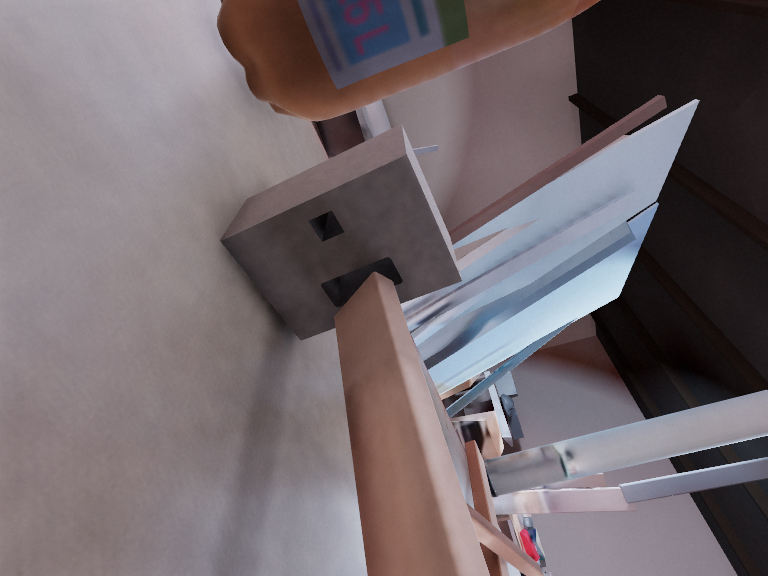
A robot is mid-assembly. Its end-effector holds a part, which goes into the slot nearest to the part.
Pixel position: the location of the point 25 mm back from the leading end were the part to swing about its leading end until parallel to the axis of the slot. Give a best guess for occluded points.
[360, 344]
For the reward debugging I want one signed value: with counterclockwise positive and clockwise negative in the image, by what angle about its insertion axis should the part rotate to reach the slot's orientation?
-26°
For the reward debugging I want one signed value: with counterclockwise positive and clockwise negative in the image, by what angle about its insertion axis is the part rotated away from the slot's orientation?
26°
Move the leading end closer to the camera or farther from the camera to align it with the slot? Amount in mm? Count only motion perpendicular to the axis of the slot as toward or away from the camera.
5.0 mm closer
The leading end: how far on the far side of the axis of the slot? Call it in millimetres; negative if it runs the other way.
5.0
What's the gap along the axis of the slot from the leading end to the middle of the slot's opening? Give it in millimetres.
4.3 mm
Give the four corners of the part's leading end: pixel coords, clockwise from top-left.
[374, 270], [394, 281], [353, 326], [333, 317]
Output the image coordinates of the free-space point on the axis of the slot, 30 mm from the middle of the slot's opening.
[358, 335]
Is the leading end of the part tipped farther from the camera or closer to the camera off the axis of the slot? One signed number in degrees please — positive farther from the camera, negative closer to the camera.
-1
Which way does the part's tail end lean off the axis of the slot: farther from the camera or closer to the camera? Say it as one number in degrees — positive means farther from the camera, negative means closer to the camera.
1
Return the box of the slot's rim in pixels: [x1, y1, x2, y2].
[319, 256, 403, 308]
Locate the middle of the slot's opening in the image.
[361, 283]
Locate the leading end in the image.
[363, 300]
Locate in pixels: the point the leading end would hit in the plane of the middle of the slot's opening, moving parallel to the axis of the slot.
[363, 293]
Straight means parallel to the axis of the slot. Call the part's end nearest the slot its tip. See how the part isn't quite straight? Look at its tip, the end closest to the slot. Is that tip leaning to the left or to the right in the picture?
Left
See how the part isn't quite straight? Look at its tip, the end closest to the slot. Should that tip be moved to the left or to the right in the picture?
Right
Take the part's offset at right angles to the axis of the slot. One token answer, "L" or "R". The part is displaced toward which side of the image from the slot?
R
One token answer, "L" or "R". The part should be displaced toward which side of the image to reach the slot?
L
